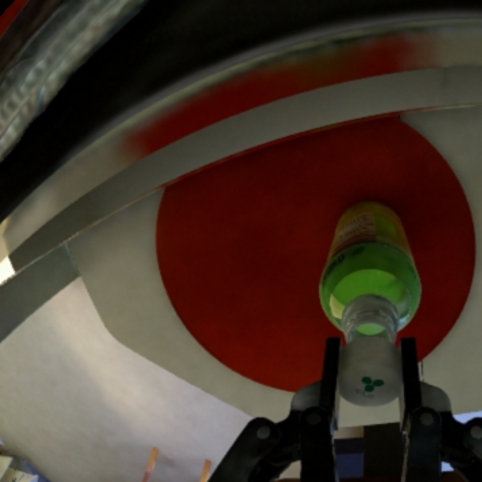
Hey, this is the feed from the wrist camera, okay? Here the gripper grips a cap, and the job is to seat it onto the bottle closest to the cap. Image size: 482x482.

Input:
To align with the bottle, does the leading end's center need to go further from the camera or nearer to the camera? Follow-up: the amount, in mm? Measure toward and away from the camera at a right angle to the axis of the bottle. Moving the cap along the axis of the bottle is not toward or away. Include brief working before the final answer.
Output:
Leading end at (369, 359), bottle at (370, 341)
Gap along the axis ≈ 16.4 mm
Pushed straight on, it lands at (369, 340)
Its miss has a component of 0.5 px nearer to the camera
Scale that way ≈ 1.64 px/mm
Offset = 0.5 / 1.64 = 0.3 mm
=> Further, 0.3 mm
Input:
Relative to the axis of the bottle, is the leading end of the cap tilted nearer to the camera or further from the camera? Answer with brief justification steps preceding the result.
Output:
If it were straight, the cap would be seen about 37° from end-on
It's seen about 43° from end-on
Its back end leans 43 - 37 = 6° further from the camera, so its leading end points nearer to the camera
=> Nearer
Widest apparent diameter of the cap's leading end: 64 px
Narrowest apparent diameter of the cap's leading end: 47 px
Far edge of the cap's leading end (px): (370, 381)
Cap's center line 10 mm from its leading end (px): (370, 375)
